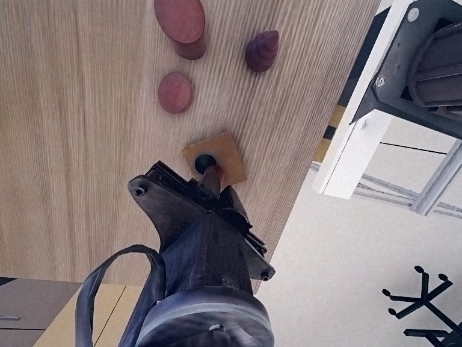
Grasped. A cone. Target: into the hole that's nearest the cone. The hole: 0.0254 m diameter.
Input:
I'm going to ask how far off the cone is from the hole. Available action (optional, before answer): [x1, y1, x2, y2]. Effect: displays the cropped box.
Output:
[170, 140, 270, 240]
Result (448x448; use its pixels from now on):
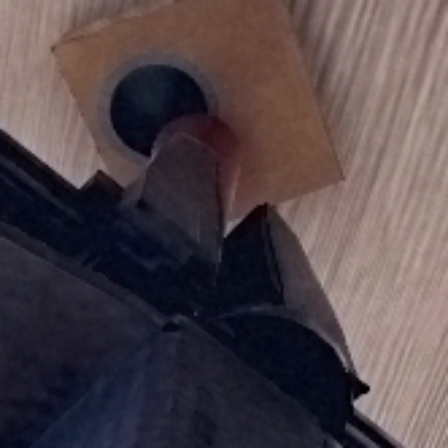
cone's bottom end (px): (197, 156)
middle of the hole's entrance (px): (158, 112)
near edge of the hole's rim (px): (161, 64)
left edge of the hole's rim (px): (109, 108)
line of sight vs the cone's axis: 19°
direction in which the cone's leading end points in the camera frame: [-0.12, -0.31, 0.94]
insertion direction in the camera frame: [-0.10, -0.32, 0.94]

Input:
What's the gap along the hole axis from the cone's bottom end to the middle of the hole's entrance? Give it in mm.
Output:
Hard to tell at this size: roughly 0 to 12 mm. A closer look would help.
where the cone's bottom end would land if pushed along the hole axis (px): (197, 155)

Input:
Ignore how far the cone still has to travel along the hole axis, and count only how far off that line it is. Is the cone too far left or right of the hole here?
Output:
right

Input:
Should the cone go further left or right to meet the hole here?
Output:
left

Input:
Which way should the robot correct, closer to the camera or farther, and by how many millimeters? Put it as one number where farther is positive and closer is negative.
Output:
-11.5 mm

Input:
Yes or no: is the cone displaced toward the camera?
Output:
No

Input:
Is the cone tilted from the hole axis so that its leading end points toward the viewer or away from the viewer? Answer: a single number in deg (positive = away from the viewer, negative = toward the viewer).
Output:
+1
